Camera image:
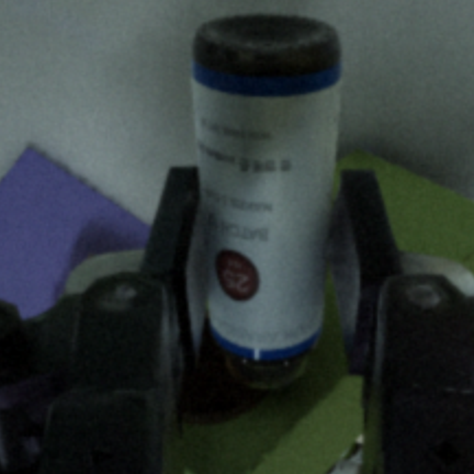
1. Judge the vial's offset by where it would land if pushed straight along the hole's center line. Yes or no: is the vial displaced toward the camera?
Yes

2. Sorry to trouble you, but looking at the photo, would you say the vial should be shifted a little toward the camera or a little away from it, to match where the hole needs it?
away

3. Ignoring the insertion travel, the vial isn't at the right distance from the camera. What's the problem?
It's too close to the camera.

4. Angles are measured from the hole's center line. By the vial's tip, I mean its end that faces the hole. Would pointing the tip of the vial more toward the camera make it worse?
Yes

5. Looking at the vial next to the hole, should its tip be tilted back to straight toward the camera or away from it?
Its tip should be tilted back away from the camera.

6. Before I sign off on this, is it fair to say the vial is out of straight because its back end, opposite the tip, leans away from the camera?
Yes

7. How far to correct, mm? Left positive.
13.9 mm

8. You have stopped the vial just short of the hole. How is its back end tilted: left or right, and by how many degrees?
Right, 2°

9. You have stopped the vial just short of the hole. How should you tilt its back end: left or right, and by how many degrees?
Left, 2°

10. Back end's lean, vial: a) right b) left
a
